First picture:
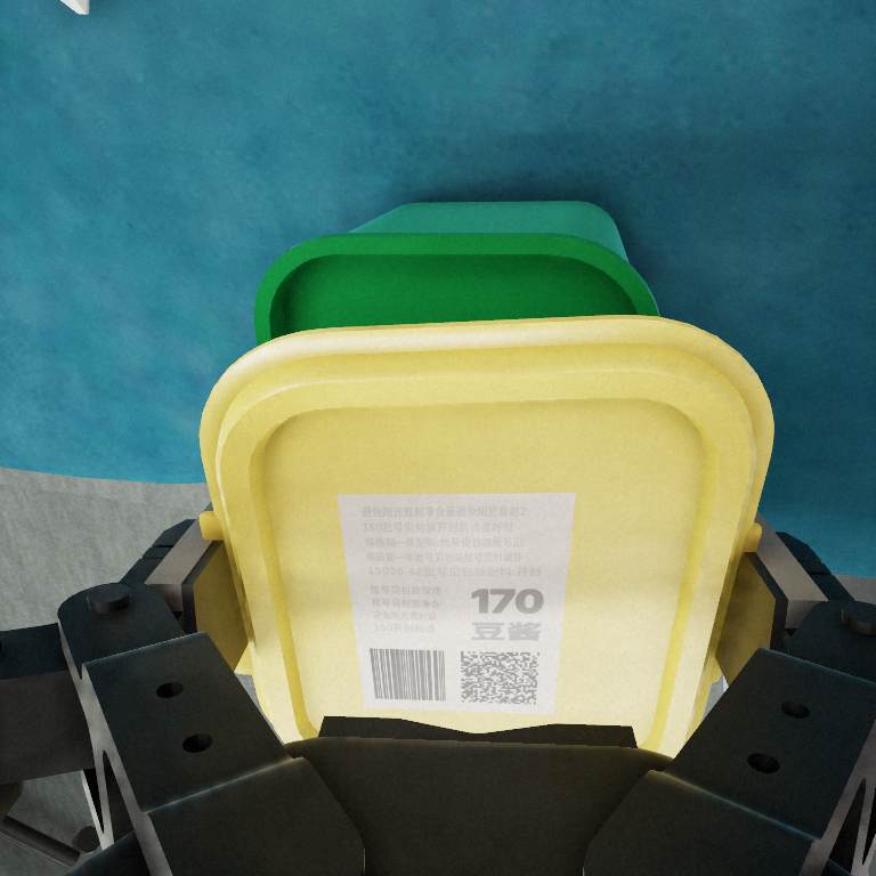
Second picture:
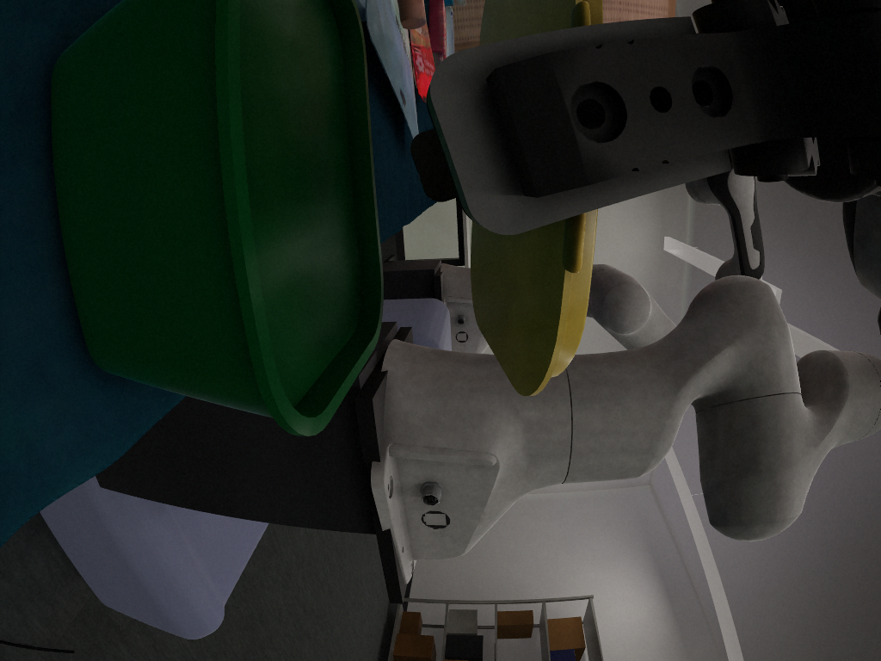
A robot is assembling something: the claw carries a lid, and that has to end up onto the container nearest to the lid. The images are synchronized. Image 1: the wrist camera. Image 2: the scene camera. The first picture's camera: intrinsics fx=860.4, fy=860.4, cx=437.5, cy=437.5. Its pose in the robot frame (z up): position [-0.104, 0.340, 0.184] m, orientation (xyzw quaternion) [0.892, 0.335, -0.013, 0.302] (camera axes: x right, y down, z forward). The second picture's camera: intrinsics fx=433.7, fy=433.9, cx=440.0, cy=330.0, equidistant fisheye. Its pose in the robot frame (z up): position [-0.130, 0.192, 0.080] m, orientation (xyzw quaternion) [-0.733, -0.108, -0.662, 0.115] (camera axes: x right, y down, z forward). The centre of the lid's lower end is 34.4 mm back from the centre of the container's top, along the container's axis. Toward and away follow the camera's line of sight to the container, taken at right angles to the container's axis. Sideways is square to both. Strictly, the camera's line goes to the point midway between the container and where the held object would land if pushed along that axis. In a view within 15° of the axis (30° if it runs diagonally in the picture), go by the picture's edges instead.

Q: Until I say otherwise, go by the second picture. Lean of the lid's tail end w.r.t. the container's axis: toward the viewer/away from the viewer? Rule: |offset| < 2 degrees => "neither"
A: away
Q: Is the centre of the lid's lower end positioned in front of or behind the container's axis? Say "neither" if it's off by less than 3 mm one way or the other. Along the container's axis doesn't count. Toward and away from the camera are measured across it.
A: behind
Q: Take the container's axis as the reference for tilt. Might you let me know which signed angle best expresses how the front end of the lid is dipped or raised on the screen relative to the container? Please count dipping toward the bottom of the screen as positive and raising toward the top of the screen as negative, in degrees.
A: -6°
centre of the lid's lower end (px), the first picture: (475, 589)
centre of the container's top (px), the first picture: (450, 471)
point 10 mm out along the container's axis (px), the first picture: (438, 502)
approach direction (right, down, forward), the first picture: [0.23, -0.53, 0.82]
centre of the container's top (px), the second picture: (330, 160)
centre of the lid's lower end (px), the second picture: (505, 136)
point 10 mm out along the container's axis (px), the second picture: (380, 154)
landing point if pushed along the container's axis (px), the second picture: (346, 148)
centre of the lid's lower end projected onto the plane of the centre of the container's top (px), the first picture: (510, 465)
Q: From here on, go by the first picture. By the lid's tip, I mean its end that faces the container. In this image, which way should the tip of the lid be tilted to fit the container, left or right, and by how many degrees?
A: Right, 11 degrees
